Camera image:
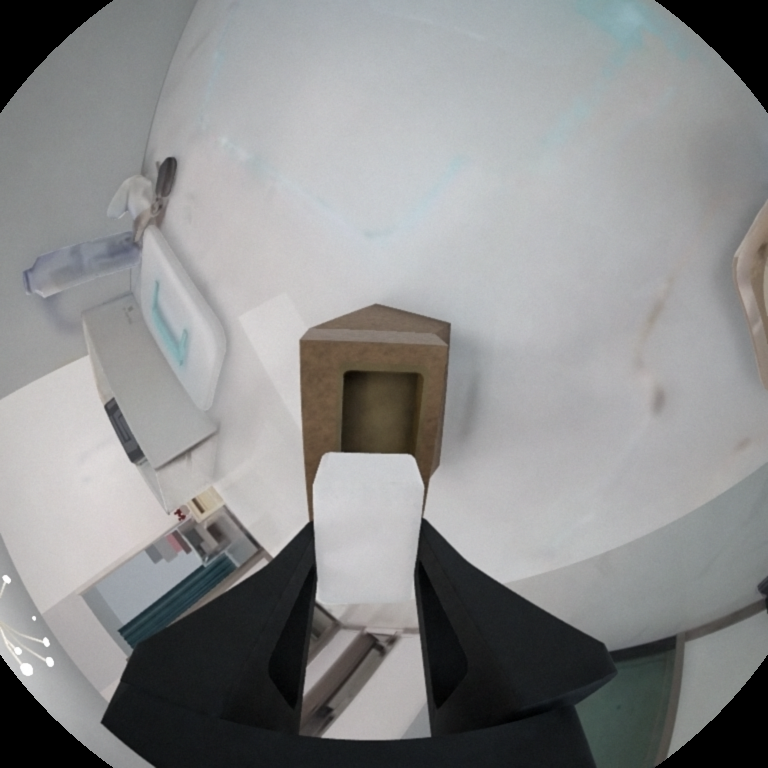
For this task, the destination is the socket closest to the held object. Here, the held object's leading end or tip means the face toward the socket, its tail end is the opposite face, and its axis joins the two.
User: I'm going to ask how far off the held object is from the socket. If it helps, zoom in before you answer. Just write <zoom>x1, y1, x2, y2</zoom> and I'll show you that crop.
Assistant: <zoom>200, 290, 540, 630</zoom>
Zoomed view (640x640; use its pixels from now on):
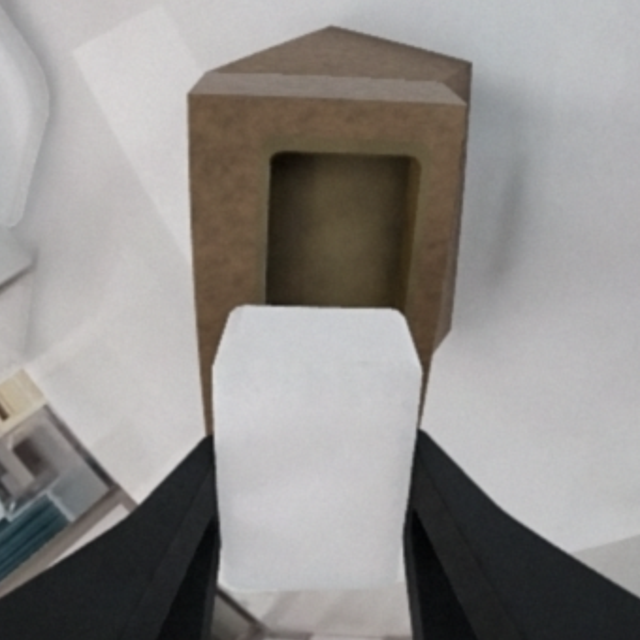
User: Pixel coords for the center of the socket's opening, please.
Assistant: (336, 263)
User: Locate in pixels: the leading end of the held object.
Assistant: (311, 425)
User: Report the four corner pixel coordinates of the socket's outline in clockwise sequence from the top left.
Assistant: (263, 150), (422, 155), (399, 356), (262, 354)
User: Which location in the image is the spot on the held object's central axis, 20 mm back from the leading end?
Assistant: (311, 486)
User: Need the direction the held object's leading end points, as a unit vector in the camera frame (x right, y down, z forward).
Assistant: [-0.05, -0.18, 0.98]
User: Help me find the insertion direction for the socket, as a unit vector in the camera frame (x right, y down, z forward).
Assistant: [-0.07, -0.34, 0.94]
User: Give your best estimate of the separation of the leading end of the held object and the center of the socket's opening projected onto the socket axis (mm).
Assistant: 38.4 mm
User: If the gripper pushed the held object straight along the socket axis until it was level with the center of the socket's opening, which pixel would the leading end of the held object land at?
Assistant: (307, 322)
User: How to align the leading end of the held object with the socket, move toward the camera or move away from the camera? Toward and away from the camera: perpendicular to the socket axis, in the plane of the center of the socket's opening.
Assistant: toward
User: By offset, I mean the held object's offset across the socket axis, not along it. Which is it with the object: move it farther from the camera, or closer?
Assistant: Move it closer to the camera, 16.4 mm.
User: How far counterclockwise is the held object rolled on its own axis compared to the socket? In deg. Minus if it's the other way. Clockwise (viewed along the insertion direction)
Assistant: 0.6
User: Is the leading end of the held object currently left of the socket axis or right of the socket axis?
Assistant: left
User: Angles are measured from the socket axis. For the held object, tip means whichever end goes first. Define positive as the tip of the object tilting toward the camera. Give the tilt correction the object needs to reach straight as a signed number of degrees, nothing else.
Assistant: 9.3
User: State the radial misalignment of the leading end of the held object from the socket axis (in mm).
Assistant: 18.4 mm
